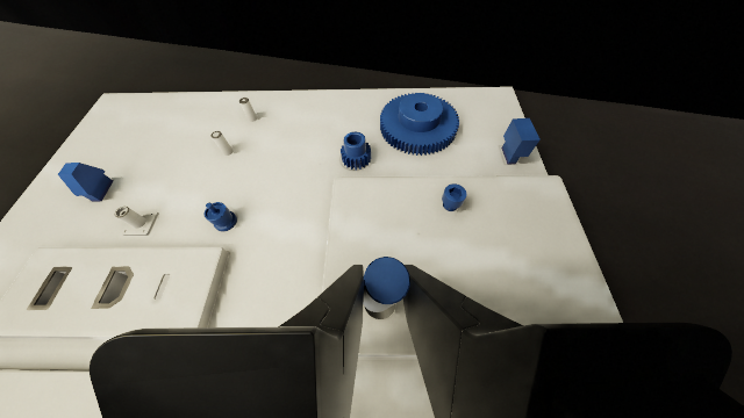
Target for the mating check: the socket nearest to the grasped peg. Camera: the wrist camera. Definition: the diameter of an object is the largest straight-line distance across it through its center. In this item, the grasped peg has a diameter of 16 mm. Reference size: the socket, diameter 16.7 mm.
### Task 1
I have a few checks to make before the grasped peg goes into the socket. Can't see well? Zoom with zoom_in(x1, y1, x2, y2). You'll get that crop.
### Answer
zoom_in(300, 230, 420, 350)
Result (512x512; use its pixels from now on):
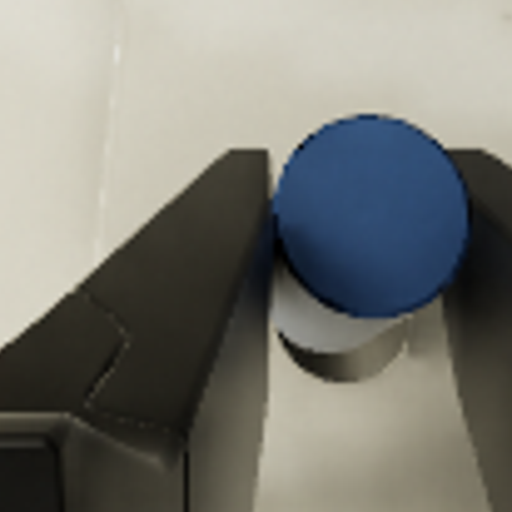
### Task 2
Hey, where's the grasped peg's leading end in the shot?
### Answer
[328, 280]
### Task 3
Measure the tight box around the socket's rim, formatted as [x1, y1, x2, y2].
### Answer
[274, 238, 412, 382]
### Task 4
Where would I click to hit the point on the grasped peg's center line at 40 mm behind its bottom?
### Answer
[361, 229]
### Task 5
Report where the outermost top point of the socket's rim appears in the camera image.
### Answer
[342, 237]
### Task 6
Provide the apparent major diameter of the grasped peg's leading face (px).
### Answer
142 px
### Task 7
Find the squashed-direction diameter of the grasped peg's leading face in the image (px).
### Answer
135 px
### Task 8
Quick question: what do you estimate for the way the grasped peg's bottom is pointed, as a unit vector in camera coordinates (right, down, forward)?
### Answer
[-0.06, 0.40, 0.91]
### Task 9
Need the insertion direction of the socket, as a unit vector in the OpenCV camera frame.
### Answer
[0.03, 0.51, 0.86]
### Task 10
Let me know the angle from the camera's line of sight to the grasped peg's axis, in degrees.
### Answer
7°
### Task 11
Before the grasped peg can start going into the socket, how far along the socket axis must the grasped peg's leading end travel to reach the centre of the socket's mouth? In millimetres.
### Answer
Can't tell exactly from nearly end-on: probably 2 to 17 mm. A side view would settle it.
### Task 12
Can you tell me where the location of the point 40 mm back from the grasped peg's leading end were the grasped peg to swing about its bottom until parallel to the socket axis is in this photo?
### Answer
[323, 173]
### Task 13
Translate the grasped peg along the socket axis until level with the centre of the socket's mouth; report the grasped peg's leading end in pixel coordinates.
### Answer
[328, 290]
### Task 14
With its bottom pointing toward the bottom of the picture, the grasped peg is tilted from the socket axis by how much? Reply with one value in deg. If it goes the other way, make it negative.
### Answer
-7
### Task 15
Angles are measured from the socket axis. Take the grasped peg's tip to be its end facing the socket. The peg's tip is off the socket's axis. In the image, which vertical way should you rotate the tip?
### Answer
Down
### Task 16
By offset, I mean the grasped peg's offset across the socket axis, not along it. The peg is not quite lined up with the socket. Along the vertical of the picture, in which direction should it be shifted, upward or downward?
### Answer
Downward
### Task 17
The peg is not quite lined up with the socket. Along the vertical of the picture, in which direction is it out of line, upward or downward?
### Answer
Upward
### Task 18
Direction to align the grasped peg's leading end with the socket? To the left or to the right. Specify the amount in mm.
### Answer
right, 1.8 mm
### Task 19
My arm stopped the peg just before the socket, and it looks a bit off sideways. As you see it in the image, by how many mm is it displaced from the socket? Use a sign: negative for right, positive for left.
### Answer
+1.8 mm
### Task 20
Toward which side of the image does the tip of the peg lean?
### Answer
Left
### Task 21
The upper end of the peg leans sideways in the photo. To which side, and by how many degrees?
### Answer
Right, 5°
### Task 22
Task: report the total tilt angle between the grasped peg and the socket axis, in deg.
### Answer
8°
